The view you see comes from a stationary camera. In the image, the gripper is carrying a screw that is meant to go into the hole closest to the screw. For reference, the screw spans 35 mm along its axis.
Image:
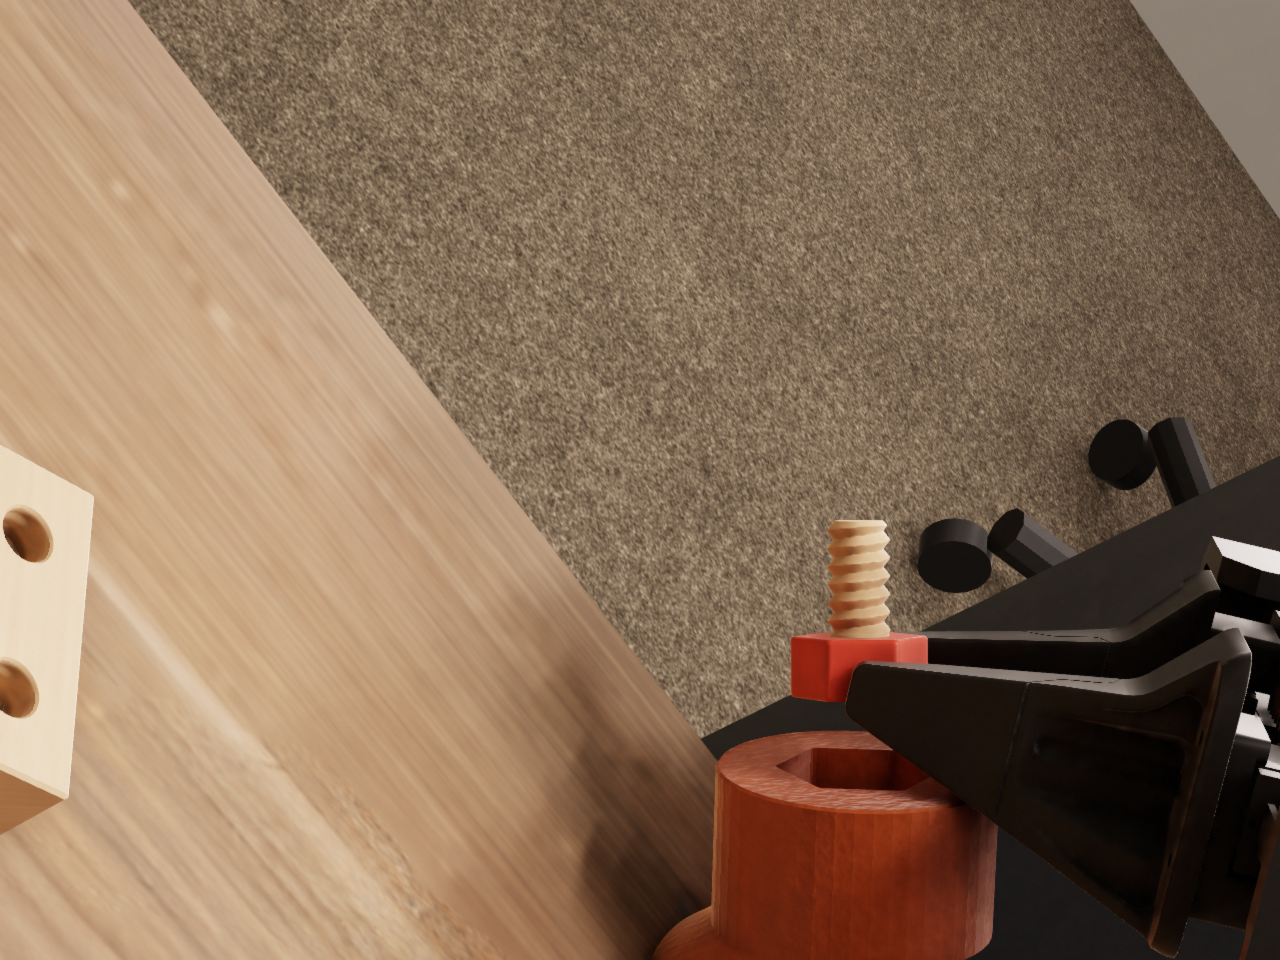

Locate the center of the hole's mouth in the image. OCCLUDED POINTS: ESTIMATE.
(857, 768)

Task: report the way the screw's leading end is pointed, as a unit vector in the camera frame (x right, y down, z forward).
[0.01, 1.00, 0.02]

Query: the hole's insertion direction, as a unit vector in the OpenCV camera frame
[-0.03, 0.98, 0.20]

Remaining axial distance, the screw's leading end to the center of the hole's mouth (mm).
14.8 mm

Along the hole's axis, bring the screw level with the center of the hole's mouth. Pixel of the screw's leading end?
(856, 768)

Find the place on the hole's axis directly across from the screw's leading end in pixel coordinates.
(860, 697)

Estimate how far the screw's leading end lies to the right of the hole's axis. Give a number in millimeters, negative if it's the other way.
-0.2

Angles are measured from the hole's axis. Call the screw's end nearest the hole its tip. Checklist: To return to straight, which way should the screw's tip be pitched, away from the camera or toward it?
The tip should be pitched 10° away from the camera.

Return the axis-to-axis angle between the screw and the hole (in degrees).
10 degrees
